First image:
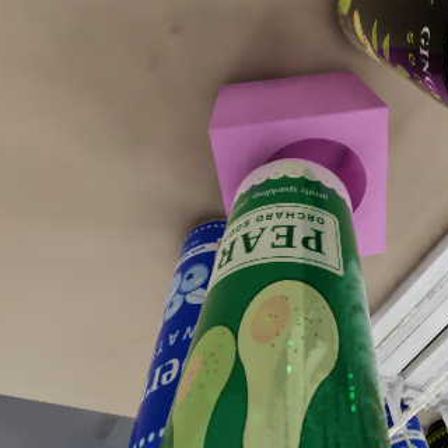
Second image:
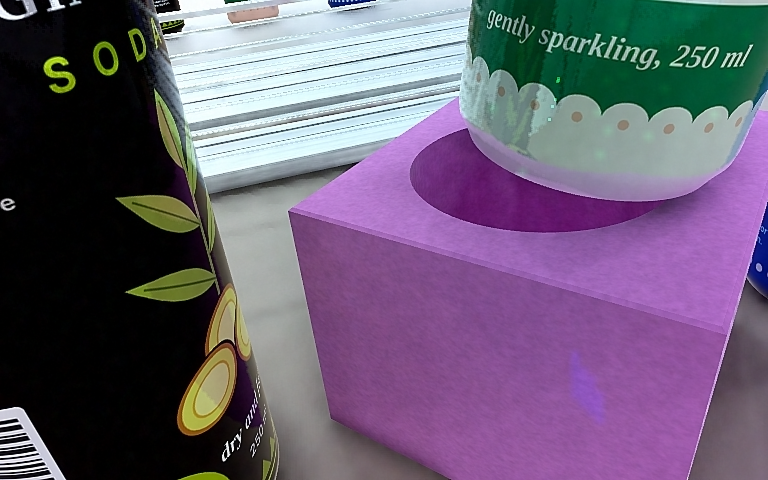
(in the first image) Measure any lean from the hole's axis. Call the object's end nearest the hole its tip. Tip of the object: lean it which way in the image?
Left
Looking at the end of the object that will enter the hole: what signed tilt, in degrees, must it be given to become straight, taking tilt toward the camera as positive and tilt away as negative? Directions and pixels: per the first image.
-2°
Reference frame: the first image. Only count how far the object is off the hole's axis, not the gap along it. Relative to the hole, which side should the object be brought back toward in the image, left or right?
Right
